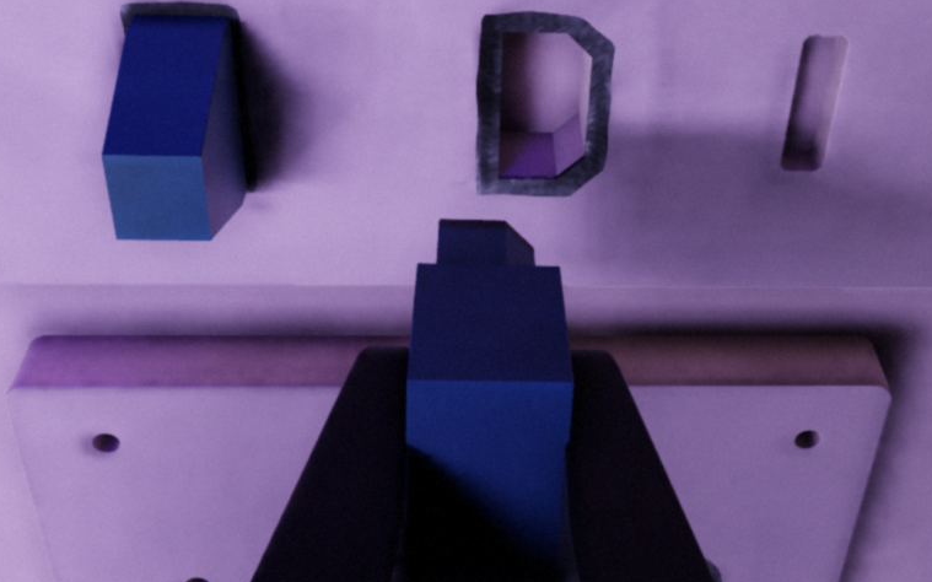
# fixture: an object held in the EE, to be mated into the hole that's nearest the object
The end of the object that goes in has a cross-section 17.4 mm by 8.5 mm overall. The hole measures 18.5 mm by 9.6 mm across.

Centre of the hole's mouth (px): (544, 109)
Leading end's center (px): (483, 303)
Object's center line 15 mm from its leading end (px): (484, 407)
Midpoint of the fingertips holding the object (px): (467, 374)
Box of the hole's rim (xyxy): [498, 31, 592, 180]
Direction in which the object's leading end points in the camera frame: [-0.06, -0.41, 0.91]
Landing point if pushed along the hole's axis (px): (482, 153)
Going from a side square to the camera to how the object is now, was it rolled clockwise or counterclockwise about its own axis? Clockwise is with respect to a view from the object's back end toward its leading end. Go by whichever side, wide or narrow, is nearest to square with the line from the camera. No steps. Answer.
Clockwise
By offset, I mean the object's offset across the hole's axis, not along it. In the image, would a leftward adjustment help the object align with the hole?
No
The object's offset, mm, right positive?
-6.8 mm
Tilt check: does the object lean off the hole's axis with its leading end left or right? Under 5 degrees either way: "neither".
neither
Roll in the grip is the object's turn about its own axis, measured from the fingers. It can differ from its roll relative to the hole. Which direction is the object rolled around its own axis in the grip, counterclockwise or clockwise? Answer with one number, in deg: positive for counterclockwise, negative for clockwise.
0
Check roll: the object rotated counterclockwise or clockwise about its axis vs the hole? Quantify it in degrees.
1 degree clockwise
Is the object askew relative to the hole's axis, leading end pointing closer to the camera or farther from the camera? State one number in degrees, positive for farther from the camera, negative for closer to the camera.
9
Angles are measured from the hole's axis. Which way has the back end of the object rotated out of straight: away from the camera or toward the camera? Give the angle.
Toward the camera, 9°
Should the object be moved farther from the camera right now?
No
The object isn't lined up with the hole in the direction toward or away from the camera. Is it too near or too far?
Too far
